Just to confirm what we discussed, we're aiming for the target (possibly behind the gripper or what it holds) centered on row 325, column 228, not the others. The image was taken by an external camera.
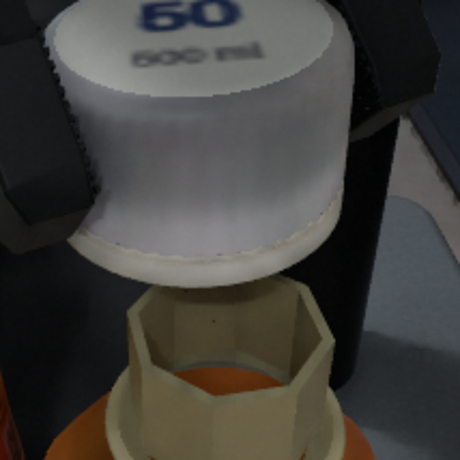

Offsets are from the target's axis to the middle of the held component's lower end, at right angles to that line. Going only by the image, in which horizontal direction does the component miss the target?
Leftward

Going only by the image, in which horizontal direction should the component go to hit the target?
Rightward

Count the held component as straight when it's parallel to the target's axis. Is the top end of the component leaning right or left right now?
Left

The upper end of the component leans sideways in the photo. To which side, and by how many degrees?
Left, 2°

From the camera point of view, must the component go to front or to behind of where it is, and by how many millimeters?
To behind, 1.2 mm
